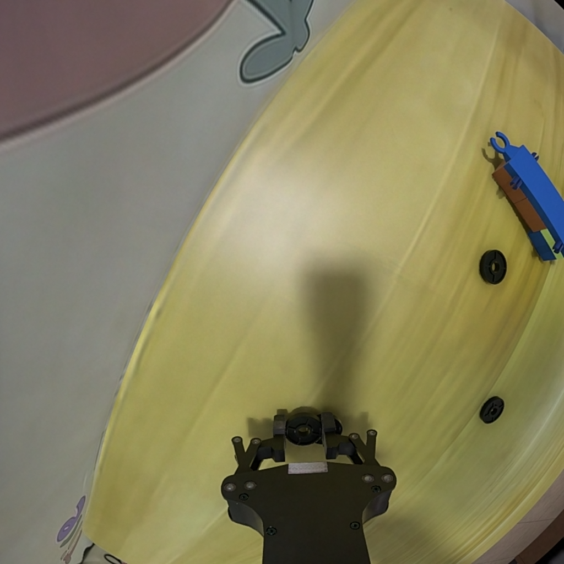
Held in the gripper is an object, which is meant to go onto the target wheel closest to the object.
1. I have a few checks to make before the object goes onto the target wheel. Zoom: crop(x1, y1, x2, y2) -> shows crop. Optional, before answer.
crop(230, 350, 370, 490)
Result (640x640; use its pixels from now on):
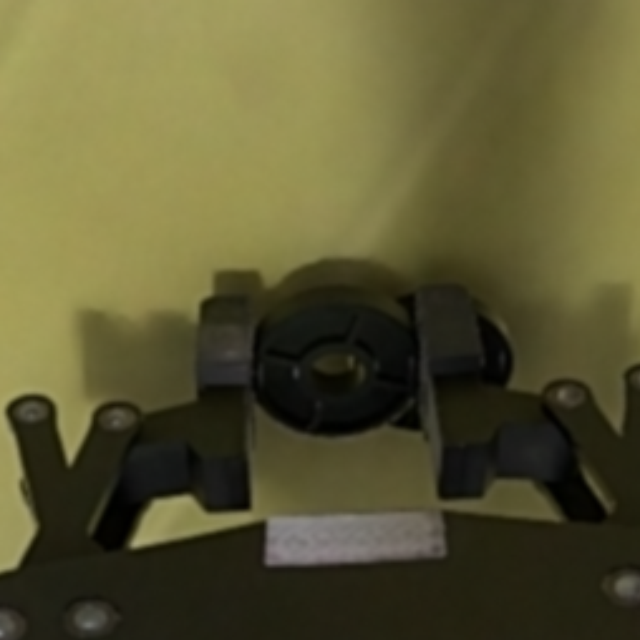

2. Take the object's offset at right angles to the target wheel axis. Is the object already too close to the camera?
Yes
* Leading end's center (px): x=334, y=352
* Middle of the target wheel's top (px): x=433, y=373
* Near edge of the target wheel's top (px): x=426, y=308
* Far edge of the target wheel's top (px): x=438, y=434
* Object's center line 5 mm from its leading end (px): x=336, y=370
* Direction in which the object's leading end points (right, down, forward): [0.02, -0.09, 1.00]
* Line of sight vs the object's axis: 35 deg
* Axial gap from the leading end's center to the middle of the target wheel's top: 5.9 mm
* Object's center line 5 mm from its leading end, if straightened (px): x=335, y=370
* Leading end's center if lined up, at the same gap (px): x=436, y=394
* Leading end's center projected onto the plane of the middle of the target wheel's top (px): x=333, y=332
